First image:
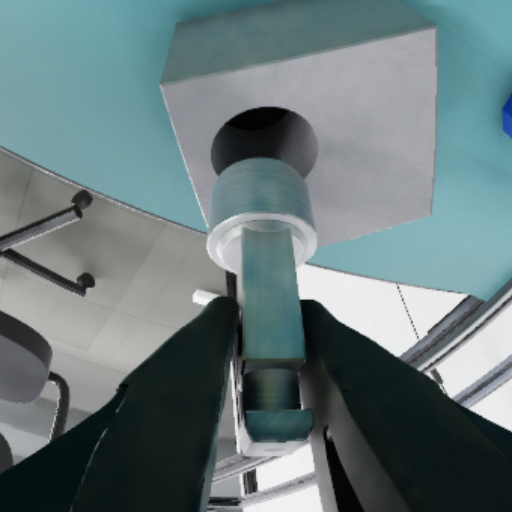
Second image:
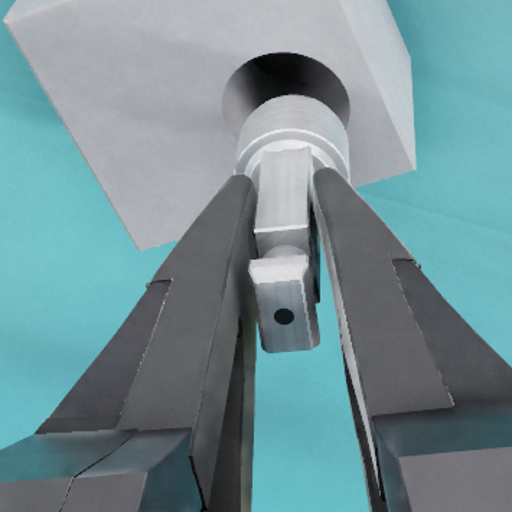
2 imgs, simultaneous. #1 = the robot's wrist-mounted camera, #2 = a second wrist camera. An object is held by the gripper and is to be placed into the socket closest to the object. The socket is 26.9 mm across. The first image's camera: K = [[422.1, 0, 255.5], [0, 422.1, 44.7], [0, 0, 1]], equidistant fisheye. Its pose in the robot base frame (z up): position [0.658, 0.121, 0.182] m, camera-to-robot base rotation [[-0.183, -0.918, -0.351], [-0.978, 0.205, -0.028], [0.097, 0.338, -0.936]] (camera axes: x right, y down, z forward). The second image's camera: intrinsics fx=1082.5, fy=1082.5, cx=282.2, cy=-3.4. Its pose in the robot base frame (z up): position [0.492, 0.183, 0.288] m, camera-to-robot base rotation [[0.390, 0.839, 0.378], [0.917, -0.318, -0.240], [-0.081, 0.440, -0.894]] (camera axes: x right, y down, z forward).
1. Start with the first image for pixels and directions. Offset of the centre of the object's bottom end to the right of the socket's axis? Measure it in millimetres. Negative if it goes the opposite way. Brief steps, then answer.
Leading end at [259, 189], socket at [265, 154]
Gap along the axis ≈ 13.0 mm
Pushed straight in, it lands at [253, 156]
Its miss has a component of 11.8 px to the left
Scale that way ≈ 4.05 px/mm
Offset = 11.8 / 4.05 = 2.9 mm
So: -2.9

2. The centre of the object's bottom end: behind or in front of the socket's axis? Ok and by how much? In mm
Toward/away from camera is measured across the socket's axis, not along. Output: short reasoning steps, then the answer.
The first image: leading end at [259, 189], socket at [265, 154]
The second image: leading end at [293, 138], socket at [285, 108]
Let g be the gap along the axis, d the offset away from the first image's camera, and s the offset to the right in the first image
s ≈ -2.9 mm
In the first image it looks 7.6 mm out along the axis: 0.58 g + 0.82 d + 0.02 s = 7.6
In the second image it looks 5.6 mm out along the axis: 0.54 g - 0.74 d + 0.4 s = 5.6
Solving: g = 12.9 mm, d = 0.2 mm
So: Behind, 0.2 mm

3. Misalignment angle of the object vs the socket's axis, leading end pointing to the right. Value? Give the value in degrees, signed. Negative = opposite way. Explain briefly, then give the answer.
Leading end at [259, 189]
50 mm back along its center line: [272, 413]
If it were straight, that would be at [296, 403]
The difference has a component of 27.8 px to the left
At about 7.11 px/mm, that's 27.8 / 7.11 = 3.9 mm
Its tail end leans asin(3.9 / 50) = 4° that way, so its leading end points to the right
So: 4

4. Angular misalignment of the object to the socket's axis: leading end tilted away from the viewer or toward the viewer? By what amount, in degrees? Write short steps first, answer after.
If it were straight, the object would be seen about 40° from end-on
It's seen about 45° from end-on
Its tail end leans 45 - 40 = 5° away from the viewer, so its leading end points toward the viewer
So: Toward, 5°

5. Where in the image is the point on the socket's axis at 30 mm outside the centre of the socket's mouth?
[283, 241]

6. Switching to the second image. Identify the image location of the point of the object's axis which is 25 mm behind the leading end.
[290, 206]

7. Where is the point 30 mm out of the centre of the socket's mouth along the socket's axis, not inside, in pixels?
[272, 195]

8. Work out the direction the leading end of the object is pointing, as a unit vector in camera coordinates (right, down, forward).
[0.04, -0.35, 0.94]

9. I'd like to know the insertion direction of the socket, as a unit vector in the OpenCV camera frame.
[0.08, -0.44, 0.89]

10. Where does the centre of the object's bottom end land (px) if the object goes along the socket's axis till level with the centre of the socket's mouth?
[298, 104]

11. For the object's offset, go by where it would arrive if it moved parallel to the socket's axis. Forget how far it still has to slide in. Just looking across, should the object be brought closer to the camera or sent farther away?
farther away

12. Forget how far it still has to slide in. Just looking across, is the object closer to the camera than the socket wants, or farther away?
closer
